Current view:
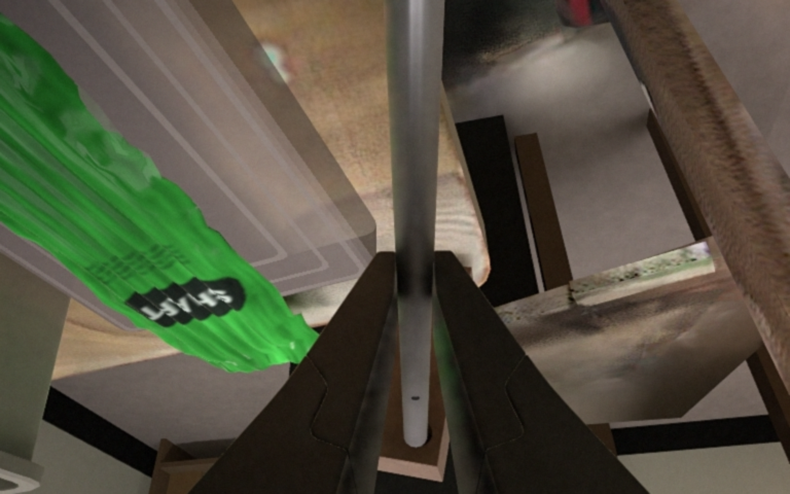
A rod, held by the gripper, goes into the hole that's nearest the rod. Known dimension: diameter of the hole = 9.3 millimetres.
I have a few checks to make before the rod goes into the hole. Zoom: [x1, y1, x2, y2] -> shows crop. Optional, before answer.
[350, 384, 460, 494]
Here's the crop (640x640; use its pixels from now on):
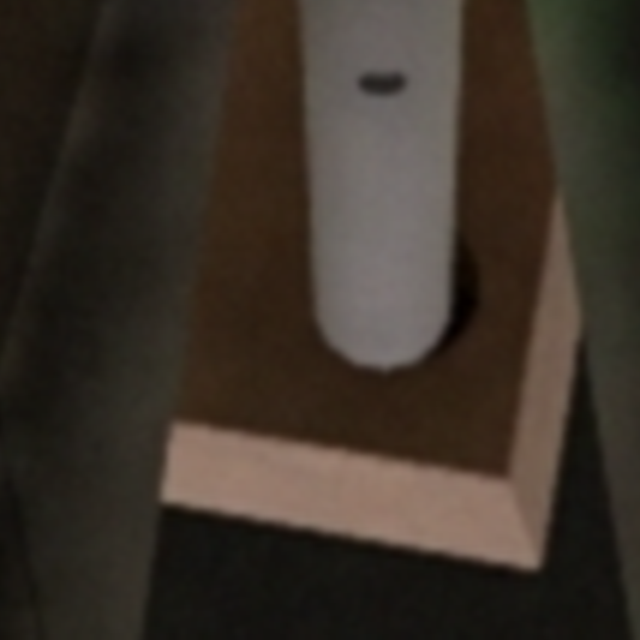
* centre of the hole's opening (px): (405,285)
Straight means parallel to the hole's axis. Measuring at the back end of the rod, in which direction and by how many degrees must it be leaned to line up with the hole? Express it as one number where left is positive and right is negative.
+8°
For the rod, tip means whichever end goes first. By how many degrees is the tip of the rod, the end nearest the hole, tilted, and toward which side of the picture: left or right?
8° to the left
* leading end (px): (382,306)
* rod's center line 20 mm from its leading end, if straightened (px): (329,176)
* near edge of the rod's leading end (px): (406,370)
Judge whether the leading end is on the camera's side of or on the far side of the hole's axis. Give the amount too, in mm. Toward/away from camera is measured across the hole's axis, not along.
3.9 mm to the camera's side
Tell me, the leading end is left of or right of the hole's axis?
left
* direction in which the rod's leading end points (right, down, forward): [0.03, 0.61, 0.79]
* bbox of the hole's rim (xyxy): [331, 211, 480, 361]
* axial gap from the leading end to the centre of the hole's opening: 8.4 mm
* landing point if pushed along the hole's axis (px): (401,355)
